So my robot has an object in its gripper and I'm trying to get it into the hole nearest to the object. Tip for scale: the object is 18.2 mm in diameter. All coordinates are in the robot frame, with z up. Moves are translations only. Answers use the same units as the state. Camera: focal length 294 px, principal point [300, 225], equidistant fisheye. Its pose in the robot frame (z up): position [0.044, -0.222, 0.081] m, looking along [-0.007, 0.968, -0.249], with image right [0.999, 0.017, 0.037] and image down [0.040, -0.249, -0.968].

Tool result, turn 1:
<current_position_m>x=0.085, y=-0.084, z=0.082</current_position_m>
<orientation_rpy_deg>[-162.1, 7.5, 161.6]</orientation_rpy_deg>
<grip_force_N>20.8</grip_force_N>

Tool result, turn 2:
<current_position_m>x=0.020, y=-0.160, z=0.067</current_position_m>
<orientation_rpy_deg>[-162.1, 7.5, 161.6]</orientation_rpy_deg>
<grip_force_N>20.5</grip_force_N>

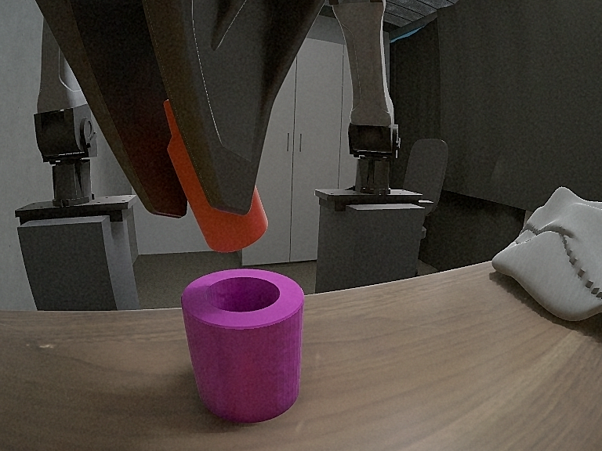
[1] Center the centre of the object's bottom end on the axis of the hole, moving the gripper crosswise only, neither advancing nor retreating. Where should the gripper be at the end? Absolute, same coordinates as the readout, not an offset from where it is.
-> x=0.021, y=-0.160, z=0.067
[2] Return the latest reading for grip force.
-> 20.5 N
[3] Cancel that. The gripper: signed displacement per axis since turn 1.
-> x=-0.065, y=-0.076, z=-0.015
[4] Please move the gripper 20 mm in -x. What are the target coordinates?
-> x=0.000, y=-0.160, z=0.067
